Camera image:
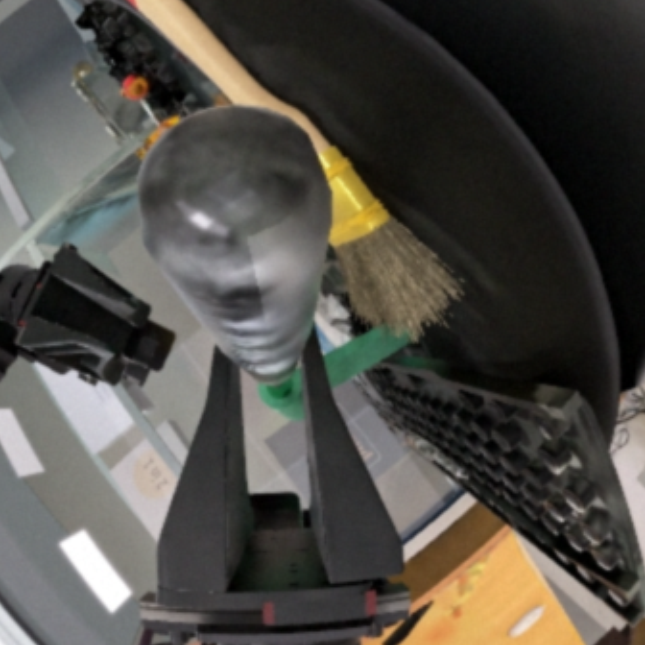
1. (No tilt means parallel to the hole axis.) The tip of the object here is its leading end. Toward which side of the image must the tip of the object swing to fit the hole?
Right
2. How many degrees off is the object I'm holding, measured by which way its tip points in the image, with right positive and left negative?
-14°
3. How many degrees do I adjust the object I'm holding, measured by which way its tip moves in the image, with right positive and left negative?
14°
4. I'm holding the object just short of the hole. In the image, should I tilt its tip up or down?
Down
